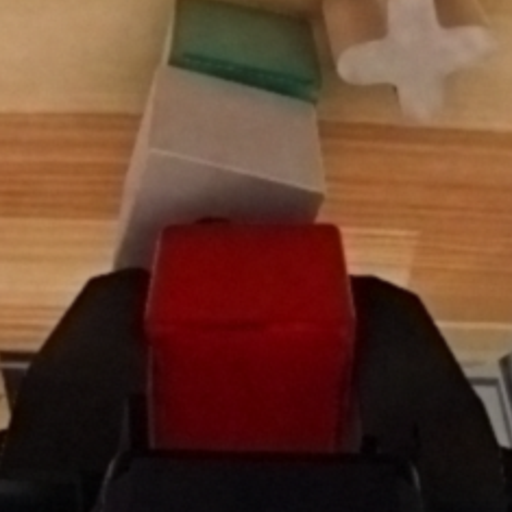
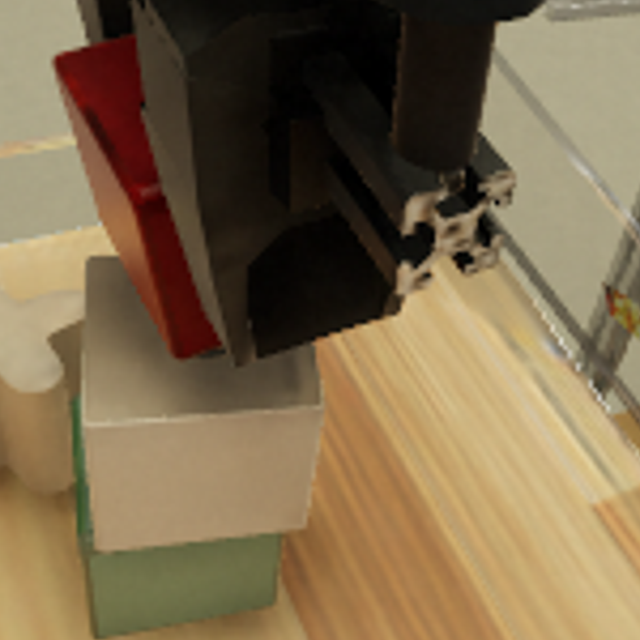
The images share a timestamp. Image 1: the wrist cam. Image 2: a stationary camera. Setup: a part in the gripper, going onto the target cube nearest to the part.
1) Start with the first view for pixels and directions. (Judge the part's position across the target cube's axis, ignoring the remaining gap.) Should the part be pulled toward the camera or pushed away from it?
pulled

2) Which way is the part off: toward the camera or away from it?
Away from the camera, 8 mm.

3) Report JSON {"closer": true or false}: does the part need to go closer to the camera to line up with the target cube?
{"closer": true}

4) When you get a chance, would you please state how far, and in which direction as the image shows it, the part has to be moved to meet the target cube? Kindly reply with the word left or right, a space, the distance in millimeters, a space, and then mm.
left 6 mm

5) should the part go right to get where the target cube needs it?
no

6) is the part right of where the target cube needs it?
yes

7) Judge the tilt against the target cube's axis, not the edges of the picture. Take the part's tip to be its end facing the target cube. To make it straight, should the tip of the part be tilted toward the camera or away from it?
The tip should be tilted 9.2° toward the camera.

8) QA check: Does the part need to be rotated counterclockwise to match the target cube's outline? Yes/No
No
